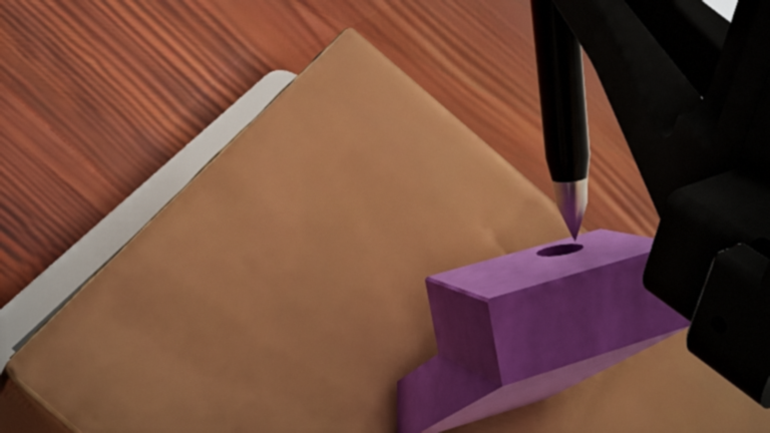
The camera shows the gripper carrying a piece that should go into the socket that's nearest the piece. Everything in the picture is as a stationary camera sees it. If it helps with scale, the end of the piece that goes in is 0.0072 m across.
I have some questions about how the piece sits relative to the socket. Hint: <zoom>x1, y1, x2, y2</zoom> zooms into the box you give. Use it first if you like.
<zoom>480, 110, 660, 290</zoom>
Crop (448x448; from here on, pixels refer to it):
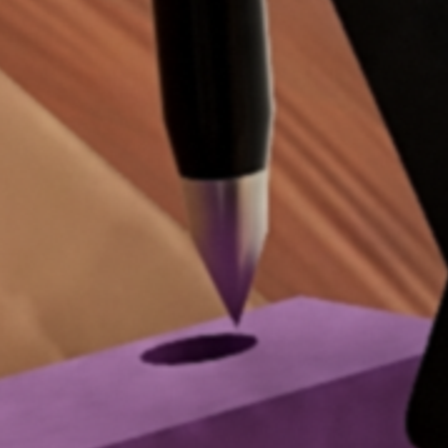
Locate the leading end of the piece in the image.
(237, 328)
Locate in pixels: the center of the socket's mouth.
(198, 349)
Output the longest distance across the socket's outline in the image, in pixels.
119
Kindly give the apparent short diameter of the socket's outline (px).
26
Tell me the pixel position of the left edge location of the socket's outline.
(139, 358)
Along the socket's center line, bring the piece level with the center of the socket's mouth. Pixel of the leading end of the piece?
(239, 345)
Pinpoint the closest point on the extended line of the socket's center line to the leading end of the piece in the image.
(196, 332)
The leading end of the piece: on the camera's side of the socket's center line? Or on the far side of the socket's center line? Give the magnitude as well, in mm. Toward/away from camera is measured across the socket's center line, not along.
1.0 mm to the camera's side
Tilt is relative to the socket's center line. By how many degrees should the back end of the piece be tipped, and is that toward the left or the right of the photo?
4°, toward the left.
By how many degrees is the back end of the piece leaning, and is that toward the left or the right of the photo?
4°, toward the right.
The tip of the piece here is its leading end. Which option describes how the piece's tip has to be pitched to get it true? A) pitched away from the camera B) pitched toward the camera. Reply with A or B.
B
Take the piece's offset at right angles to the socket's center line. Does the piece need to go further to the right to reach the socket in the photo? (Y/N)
N
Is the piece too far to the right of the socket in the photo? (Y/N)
Y
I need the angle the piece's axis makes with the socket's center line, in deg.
6
